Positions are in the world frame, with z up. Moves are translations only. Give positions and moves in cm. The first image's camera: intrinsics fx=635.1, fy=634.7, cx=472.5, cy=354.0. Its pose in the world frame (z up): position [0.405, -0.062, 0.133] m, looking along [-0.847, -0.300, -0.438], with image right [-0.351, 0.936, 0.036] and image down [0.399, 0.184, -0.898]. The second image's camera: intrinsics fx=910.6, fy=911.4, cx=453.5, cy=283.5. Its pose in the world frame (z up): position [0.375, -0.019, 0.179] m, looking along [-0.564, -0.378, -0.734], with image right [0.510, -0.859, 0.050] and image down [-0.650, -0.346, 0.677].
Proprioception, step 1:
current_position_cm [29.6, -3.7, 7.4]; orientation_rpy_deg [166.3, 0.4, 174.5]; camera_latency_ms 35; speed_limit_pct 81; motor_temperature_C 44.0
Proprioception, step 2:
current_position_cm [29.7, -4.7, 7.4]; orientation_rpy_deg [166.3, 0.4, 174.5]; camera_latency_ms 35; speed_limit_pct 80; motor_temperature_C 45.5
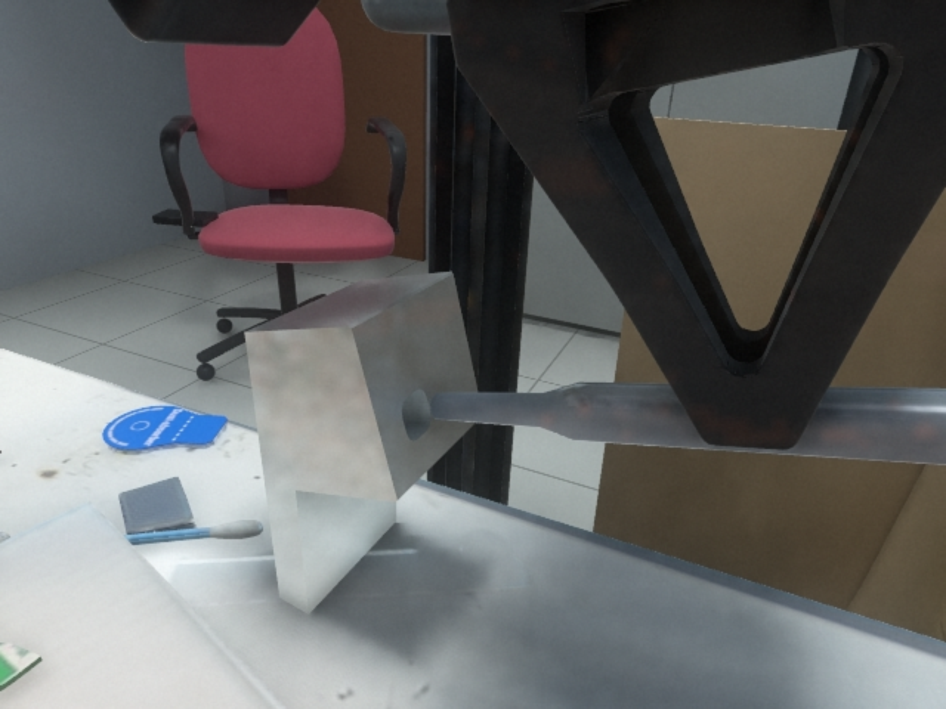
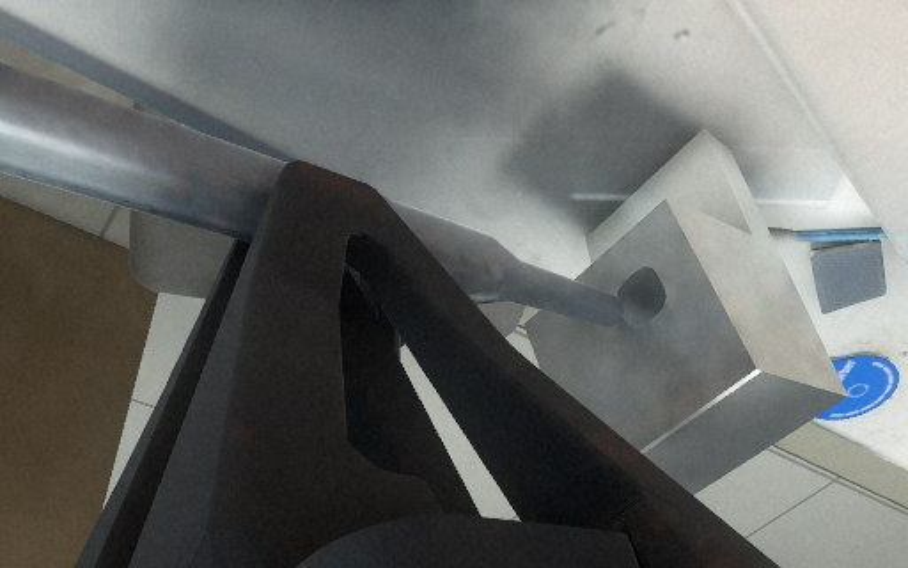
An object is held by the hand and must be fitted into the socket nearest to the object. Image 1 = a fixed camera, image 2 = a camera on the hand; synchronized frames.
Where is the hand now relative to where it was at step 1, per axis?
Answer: [0.1, -1.0, 0.0]
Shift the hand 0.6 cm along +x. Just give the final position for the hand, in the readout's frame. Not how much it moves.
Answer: [30.3, -4.7, 7.4]
